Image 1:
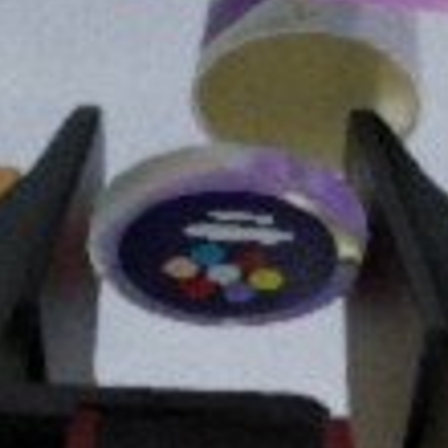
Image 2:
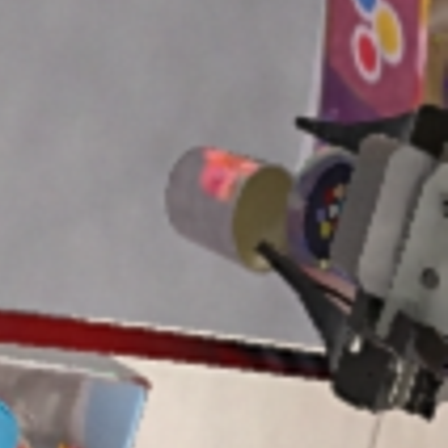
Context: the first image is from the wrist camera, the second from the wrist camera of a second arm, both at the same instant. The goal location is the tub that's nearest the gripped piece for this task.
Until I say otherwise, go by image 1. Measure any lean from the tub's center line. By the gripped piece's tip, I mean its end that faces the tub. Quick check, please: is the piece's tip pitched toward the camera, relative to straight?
No
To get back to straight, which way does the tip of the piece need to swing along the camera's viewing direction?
Toward the camera
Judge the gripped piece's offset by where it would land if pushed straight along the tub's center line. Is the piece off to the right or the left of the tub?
It's off to the left.
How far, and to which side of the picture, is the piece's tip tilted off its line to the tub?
4° to the left
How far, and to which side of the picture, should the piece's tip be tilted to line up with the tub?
4° to the right
